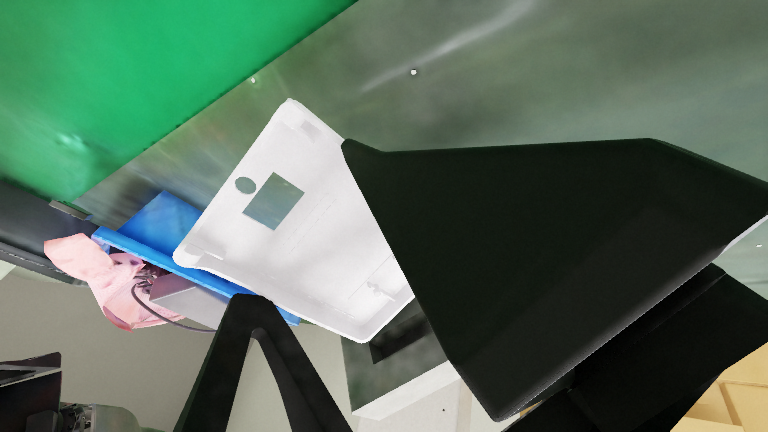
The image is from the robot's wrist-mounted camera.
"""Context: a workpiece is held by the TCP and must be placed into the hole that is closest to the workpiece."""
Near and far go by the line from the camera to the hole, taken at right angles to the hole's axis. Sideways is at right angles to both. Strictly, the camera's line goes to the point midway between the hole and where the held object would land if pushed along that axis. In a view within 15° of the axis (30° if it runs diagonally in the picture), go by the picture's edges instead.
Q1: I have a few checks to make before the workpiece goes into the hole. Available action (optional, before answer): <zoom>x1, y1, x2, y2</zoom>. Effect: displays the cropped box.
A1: <zoom>140, 30, 520, 410</zoom>
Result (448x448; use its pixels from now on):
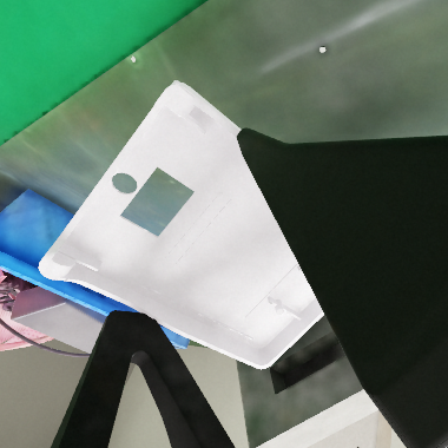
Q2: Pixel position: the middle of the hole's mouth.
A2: x=340, y=341
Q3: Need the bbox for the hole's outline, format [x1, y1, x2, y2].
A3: [269, 287, 423, 394]
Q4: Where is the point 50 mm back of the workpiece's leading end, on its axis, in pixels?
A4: x=213, y=244
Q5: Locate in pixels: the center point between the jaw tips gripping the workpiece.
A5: x=188, y=237
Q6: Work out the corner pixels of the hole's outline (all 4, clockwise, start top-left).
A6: x=269, y=368, x=407, y=287, x=423, y=311, x=275, y=394
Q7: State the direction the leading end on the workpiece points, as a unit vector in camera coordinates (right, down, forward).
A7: [0.72, 0.53, 0.44]
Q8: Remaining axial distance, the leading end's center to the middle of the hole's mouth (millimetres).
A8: 20 mm
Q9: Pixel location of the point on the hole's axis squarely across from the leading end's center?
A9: x=319, y=323
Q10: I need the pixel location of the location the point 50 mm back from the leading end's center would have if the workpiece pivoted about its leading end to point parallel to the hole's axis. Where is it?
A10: x=242, y=238
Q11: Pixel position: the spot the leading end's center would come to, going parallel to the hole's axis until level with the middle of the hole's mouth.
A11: x=339, y=327
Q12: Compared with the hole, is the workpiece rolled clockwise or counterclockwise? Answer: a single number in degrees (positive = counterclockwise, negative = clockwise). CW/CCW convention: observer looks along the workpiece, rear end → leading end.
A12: 5
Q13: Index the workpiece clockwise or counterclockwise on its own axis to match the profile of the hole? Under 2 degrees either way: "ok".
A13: clockwise
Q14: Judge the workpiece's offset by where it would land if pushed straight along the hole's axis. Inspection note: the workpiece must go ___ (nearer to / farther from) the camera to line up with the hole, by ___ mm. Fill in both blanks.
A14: Nearer to, 4 mm
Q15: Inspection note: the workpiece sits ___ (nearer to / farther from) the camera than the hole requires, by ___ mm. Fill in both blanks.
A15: Farther from, 4 mm
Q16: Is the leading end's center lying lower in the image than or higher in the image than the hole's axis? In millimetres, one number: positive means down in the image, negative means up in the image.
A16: -4
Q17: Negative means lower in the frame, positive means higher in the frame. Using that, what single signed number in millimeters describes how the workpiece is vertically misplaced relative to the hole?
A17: +4 mm
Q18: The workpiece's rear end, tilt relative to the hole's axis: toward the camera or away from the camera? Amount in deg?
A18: away, 14 degrees
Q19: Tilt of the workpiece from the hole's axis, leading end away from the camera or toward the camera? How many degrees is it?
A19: toward, 14 degrees
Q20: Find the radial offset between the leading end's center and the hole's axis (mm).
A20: 6 mm
